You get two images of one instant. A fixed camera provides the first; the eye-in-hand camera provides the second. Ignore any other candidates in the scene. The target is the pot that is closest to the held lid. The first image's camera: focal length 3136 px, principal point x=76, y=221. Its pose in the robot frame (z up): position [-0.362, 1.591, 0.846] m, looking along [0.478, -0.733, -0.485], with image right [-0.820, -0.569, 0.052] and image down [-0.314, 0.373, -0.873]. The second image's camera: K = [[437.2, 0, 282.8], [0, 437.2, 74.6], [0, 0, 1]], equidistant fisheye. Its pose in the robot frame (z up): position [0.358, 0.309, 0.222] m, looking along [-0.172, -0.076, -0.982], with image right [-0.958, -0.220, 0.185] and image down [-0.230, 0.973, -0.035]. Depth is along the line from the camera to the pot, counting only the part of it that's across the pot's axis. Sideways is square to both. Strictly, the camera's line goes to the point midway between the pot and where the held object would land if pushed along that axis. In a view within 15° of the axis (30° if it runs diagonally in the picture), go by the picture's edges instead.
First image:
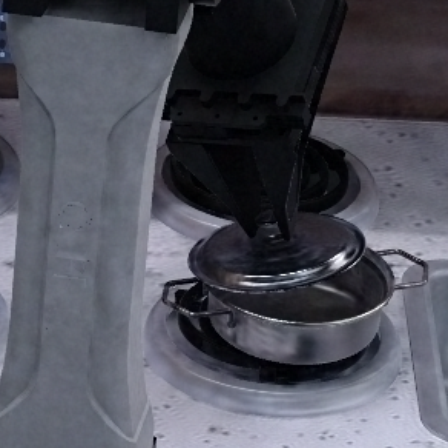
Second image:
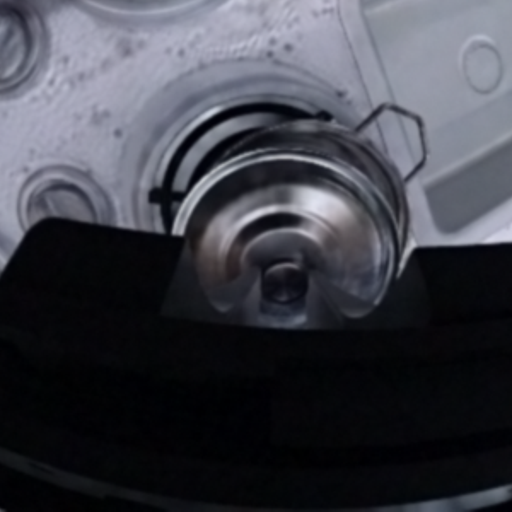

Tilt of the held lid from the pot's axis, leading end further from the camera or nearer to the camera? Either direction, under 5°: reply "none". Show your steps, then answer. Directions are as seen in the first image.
If it were straight, the held lid would be seen about 61° from end-on
It's seen about 64° from end-on
Its rear end leans 64 - 61 = 3° further from the camera, so its leading end points nearer to the camera
Final answer: none
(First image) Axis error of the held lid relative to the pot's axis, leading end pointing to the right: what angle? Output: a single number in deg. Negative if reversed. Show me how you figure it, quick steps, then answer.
Leading end at x=276, y=252
20 mm back along its center line: x=272, y=217
If it were straight, that would be at x=280, y=218
The difference has a component of 7.7 px to the left
At about 1.98 px/mm, that's 7.7 / 1.98 = 3.9 mm
Its rear end leans asin(3.9 / 20) = 11° that way, so its leading end points to the right
Final answer: +11
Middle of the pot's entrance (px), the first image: x=297, y=273
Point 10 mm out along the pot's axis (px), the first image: x=299, y=256
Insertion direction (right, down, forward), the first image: [-0.05, 0.87, 0.48]
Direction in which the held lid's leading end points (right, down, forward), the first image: [0.14, 0.90, 0.42]
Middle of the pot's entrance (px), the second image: x=305, y=238
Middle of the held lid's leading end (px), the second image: x=285, y=260
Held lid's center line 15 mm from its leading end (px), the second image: x=284, y=275
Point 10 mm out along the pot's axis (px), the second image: x=311, y=246
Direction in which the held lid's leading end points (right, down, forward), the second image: [0.02, 0.03, 1.00]
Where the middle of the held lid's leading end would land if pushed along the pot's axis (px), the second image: x=279, y=250
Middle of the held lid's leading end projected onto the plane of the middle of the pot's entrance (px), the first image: x=274, y=272
